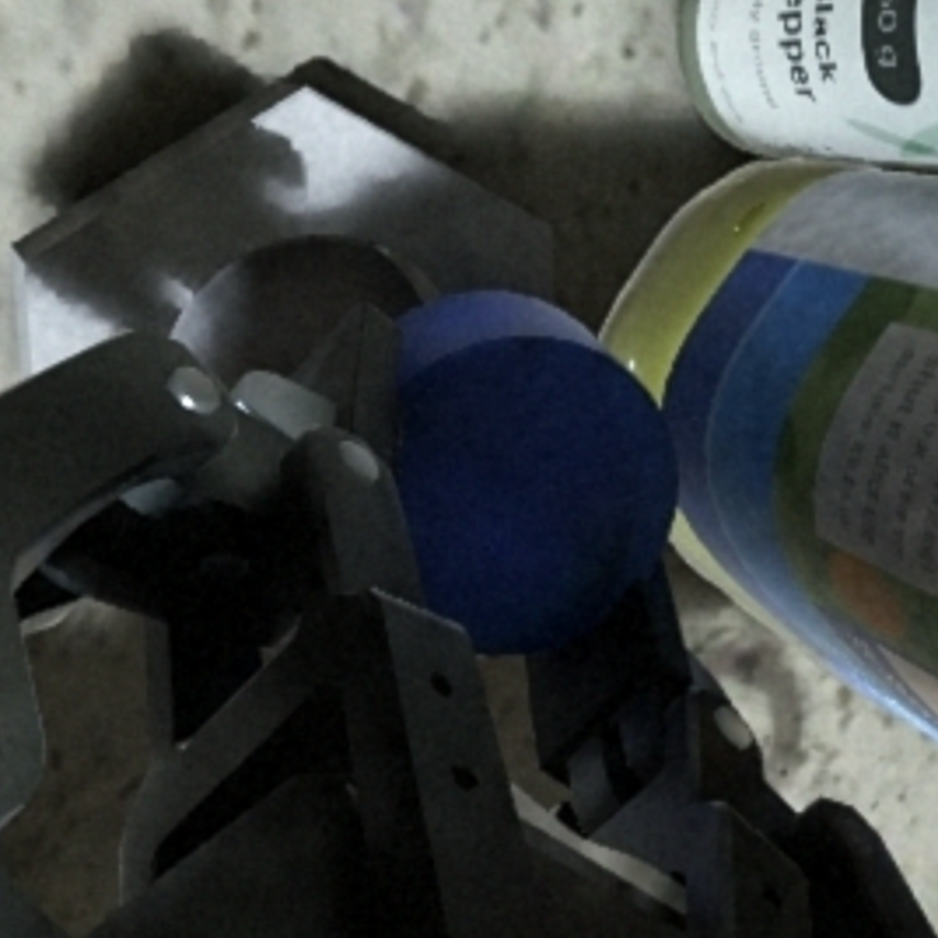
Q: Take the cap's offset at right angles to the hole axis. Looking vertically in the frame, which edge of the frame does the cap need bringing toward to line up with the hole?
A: The top edge

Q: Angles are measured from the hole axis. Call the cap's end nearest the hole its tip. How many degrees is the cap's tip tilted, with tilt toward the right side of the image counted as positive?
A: 13°

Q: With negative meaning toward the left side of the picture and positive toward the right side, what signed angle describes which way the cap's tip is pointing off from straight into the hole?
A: +13°

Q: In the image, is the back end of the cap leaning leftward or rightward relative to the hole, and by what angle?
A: Leftward, 13°

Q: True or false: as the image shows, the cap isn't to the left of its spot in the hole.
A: True

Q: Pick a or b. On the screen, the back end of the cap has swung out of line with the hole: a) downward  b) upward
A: a
